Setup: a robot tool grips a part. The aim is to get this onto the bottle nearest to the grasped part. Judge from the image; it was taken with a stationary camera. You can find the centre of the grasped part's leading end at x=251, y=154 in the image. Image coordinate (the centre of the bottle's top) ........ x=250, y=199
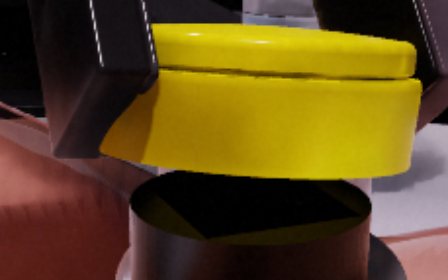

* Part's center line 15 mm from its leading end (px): x=259, y=34
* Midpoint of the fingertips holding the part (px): x=268, y=126
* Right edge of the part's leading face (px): x=408, y=164
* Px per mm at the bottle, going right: 7.7
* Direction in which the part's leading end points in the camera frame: [-0.05, 0.98, 0.21]
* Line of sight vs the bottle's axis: 70°
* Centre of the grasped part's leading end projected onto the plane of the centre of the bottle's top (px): x=250, y=199
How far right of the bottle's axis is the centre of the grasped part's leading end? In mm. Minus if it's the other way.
0.0
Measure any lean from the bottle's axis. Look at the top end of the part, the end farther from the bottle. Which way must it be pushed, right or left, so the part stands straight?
Left
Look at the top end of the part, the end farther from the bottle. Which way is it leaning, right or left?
Right
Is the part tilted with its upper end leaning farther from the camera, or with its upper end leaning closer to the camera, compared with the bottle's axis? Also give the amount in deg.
Farther, 10°
